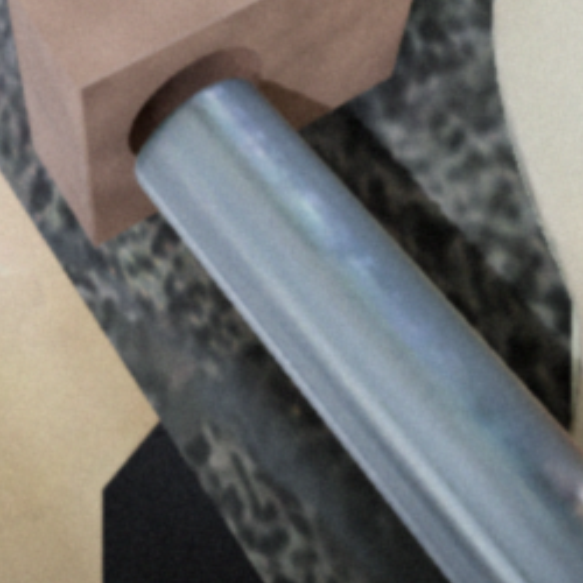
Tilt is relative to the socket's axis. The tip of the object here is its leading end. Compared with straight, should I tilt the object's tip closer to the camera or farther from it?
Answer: Farther from the camera.
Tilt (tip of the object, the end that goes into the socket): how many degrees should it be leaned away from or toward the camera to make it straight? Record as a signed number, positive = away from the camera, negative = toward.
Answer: 4°
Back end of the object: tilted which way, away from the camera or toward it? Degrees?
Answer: Away from the camera, 4°
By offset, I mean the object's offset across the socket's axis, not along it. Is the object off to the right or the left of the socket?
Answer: It's off to the left.
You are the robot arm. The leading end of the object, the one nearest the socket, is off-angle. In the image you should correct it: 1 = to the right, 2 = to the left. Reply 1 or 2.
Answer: 1
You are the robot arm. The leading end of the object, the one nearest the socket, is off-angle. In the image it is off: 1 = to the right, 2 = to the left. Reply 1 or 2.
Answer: 2
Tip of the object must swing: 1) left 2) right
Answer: 2
